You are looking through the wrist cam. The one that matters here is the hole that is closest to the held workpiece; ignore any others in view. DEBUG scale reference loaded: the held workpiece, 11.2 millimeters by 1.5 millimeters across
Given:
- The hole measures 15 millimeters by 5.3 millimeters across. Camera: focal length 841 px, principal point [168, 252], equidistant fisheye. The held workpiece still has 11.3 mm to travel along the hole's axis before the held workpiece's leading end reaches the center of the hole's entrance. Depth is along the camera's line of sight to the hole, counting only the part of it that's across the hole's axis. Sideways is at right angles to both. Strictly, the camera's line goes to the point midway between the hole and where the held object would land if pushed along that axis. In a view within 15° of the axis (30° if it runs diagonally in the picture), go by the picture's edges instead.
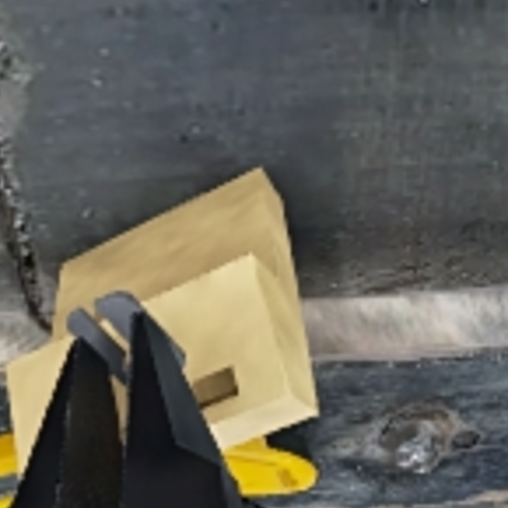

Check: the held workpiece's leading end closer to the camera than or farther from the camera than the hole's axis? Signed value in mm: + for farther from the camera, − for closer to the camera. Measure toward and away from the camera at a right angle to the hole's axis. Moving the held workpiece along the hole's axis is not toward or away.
0.5
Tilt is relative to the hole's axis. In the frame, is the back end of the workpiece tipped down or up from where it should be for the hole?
up
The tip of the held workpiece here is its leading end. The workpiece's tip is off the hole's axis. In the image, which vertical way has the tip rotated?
Down
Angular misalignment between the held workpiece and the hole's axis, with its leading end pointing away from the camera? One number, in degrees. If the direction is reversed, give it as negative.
-12.8
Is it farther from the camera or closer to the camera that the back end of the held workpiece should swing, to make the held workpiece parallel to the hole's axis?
closer
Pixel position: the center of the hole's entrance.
[195, 395]
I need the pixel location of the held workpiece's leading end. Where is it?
[160, 376]
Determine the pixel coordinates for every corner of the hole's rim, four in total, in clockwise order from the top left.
[154, 396], [232, 365], [239, 394], [160, 425]
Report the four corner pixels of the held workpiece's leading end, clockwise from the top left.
[131, 385], [190, 360], [191, 368], [131, 392]
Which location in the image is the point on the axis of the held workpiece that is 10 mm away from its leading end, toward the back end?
[125, 341]
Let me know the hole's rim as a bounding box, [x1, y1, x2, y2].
[154, 365, 239, 425]
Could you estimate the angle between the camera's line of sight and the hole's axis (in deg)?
30.8
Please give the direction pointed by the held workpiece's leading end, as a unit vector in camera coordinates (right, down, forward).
[0.51, 0.62, 0.59]
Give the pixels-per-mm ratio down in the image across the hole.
6.0
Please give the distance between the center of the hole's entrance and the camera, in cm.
14.0 cm
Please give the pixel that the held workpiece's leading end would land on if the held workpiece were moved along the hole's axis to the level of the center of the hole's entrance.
[193, 394]
